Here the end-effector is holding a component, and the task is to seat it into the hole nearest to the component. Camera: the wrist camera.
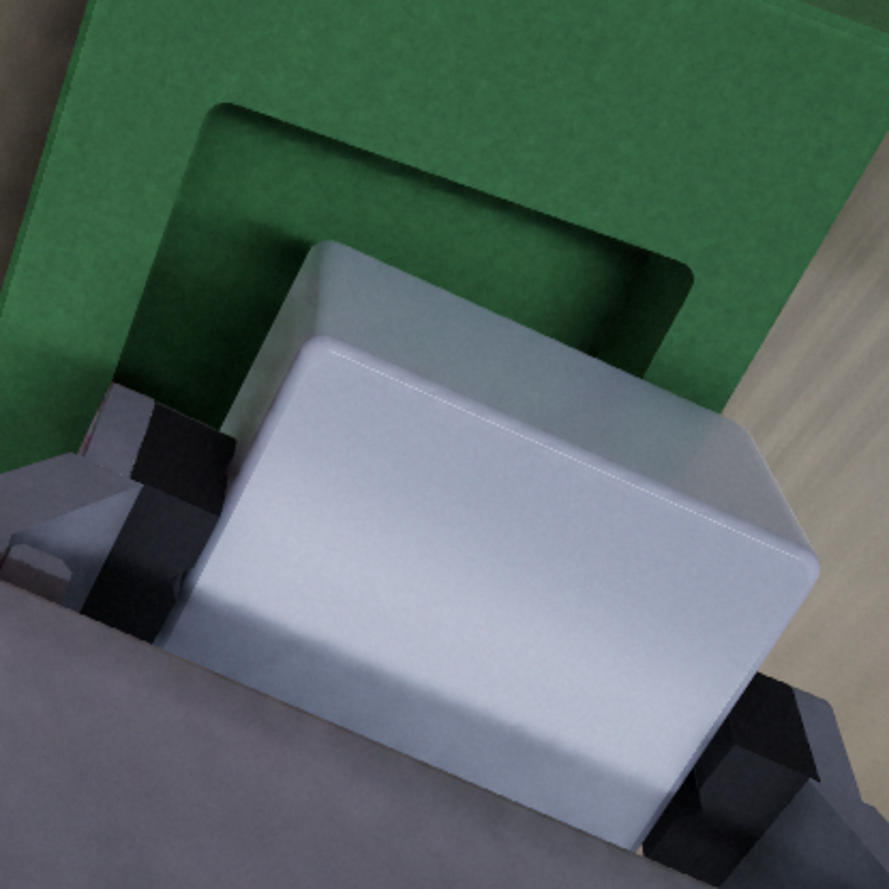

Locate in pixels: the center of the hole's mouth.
(368, 387)
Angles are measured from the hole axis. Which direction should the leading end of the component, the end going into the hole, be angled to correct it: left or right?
right
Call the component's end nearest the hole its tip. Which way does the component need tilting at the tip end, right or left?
Right
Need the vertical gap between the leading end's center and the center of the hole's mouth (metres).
0.0062
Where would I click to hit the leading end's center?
(431, 529)
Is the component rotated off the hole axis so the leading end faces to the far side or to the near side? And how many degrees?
9.2° to the far side
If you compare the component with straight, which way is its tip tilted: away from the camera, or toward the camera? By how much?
Away from the camera, 9.2 degrees
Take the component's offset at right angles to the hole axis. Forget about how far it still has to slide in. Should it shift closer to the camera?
Yes
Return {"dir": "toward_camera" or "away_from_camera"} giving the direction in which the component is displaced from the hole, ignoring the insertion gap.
{"dir": "away_from_camera"}
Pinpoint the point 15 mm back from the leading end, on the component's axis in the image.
(437, 598)
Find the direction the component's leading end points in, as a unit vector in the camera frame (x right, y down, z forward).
[0.04, -0.33, 0.94]
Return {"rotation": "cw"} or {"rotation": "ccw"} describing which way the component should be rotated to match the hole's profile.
{"rotation": "ccw"}
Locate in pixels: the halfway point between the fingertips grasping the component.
(442, 581)
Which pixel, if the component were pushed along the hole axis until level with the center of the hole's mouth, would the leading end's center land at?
(431, 496)
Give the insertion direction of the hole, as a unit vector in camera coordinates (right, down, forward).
[0.08, -0.47, 0.88]
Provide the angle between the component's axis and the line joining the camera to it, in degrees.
29.4
